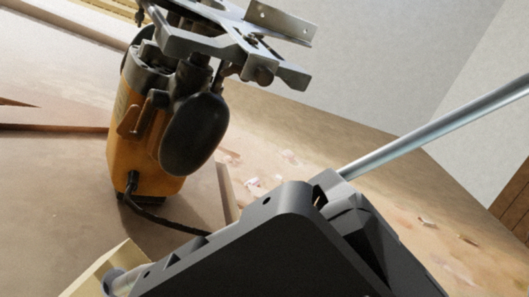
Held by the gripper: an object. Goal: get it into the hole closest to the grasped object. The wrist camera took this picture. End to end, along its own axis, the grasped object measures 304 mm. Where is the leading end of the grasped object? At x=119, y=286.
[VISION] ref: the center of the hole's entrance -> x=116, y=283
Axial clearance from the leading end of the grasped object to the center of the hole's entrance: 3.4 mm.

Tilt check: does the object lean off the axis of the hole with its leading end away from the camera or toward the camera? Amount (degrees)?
toward, 7°

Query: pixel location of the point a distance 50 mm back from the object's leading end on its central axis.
x=160, y=265

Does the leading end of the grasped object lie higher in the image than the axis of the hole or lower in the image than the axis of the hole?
lower

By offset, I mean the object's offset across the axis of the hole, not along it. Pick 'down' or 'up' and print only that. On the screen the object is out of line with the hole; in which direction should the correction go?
up

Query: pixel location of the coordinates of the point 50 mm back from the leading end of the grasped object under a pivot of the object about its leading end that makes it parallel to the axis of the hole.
x=153, y=268

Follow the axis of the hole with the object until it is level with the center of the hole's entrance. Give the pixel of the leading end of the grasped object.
x=117, y=287

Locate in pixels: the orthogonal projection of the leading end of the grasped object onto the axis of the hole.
x=118, y=282

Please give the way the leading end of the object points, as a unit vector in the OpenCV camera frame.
[-0.73, 0.46, 0.52]
